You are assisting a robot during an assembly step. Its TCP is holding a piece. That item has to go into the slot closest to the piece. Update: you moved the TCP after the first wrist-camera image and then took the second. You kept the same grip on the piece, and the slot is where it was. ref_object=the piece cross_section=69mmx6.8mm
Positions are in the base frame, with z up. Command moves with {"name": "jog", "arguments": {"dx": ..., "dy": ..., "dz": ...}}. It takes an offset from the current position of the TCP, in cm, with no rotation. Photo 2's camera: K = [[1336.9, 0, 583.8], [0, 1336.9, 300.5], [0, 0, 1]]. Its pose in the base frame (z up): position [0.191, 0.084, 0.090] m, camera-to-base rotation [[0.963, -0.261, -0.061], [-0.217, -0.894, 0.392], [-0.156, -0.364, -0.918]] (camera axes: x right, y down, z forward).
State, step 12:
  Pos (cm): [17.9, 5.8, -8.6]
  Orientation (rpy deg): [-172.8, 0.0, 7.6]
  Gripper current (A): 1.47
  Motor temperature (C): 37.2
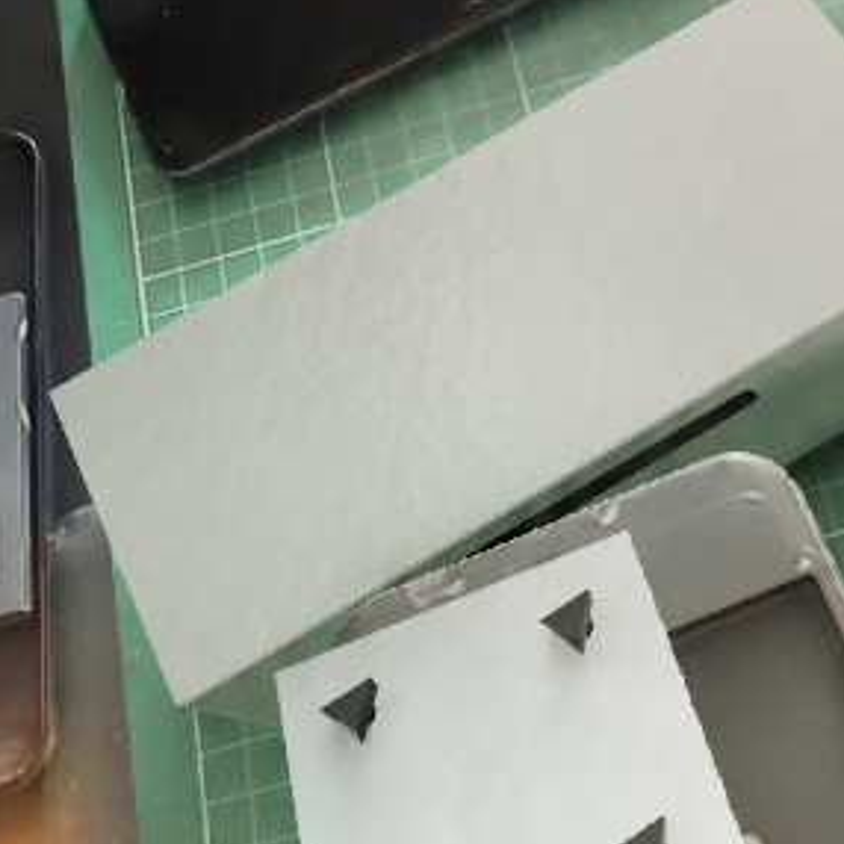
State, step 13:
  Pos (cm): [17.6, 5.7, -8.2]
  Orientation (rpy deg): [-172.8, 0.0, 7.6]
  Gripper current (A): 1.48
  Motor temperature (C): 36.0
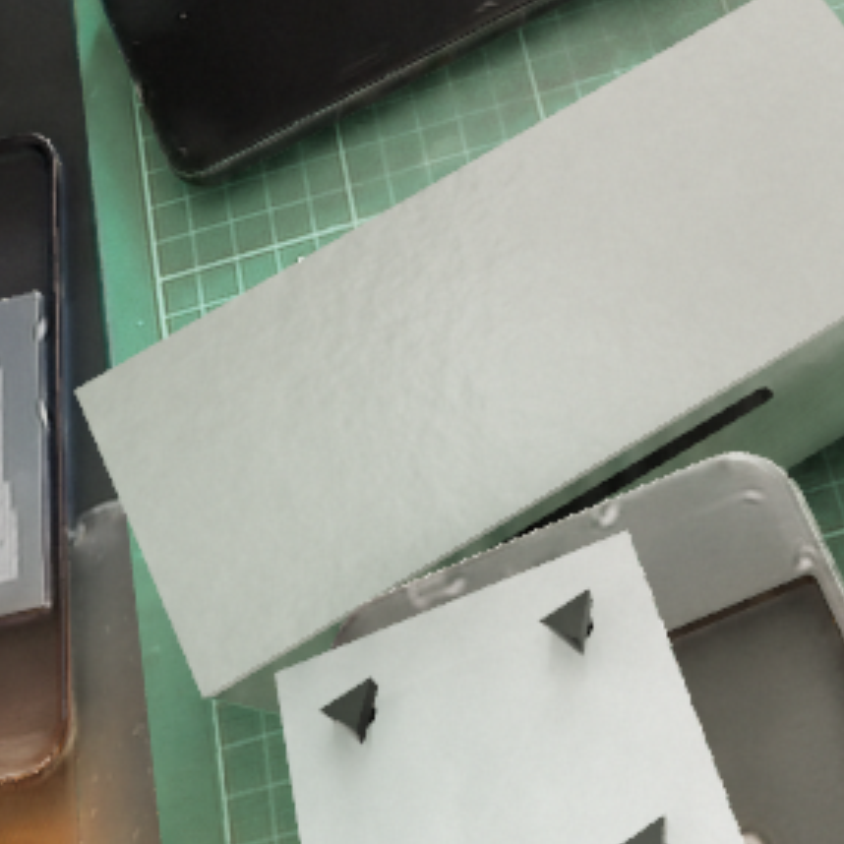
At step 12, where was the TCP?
[17.9, 5.8, -8.6]
